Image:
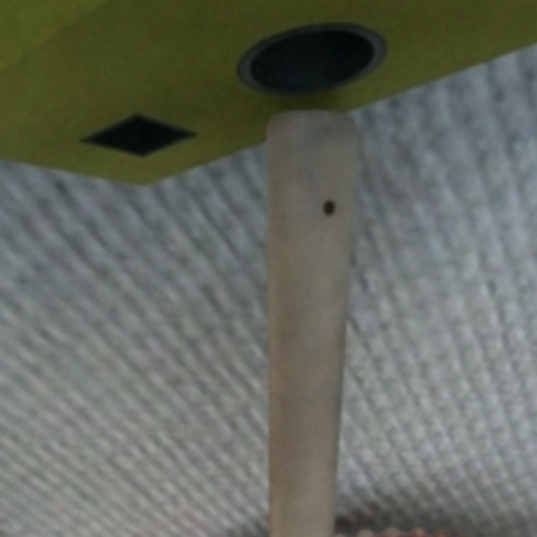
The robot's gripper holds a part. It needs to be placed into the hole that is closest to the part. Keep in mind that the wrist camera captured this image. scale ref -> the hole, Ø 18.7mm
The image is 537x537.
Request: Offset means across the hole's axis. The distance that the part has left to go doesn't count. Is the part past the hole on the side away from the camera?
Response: Yes

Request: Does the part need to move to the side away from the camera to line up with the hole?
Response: No

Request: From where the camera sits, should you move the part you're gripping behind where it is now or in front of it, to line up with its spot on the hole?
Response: In front

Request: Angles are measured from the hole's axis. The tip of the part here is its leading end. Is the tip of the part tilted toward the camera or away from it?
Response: toward

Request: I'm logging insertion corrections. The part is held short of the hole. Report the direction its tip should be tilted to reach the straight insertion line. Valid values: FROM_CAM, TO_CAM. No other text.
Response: FROM_CAM

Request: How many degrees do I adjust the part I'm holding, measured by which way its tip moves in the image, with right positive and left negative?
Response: -7°

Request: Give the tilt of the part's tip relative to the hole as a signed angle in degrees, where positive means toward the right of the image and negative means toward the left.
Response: +7°

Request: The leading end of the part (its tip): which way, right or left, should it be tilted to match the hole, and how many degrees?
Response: Left, 7°
